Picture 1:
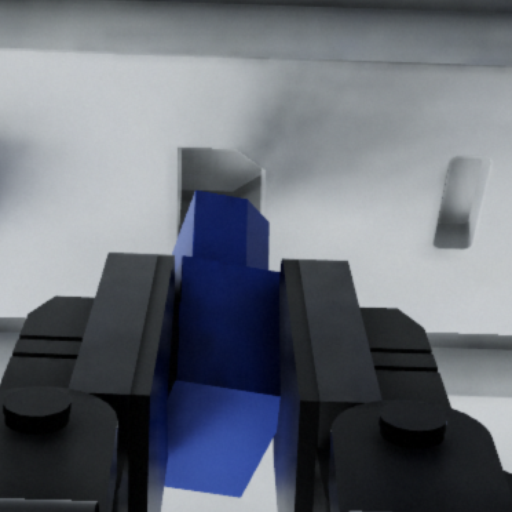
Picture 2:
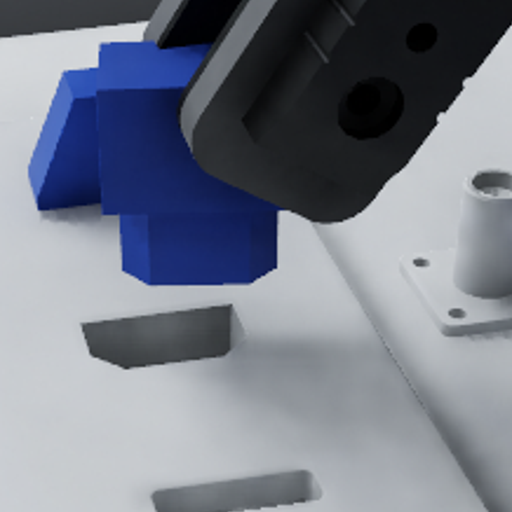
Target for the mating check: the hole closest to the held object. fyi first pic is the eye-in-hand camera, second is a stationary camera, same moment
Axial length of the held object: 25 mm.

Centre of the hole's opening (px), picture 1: (220,201)
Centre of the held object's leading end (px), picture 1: (217,244)
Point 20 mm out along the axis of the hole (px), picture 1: (215,340)
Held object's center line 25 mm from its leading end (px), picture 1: (210,439)
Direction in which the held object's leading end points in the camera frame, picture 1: [0.03, -0.74, 0.67]
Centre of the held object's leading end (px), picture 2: (198,263)
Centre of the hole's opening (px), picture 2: (165,336)
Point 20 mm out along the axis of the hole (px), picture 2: (164,190)
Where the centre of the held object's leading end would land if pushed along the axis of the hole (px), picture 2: (198,331)
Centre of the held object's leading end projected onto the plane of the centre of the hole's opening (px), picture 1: (219,179)

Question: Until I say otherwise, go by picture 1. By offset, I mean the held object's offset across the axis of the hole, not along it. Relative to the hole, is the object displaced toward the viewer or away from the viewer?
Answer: Toward the viewer

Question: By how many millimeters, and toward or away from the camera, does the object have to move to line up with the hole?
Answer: 4.0 mm away from the camera.
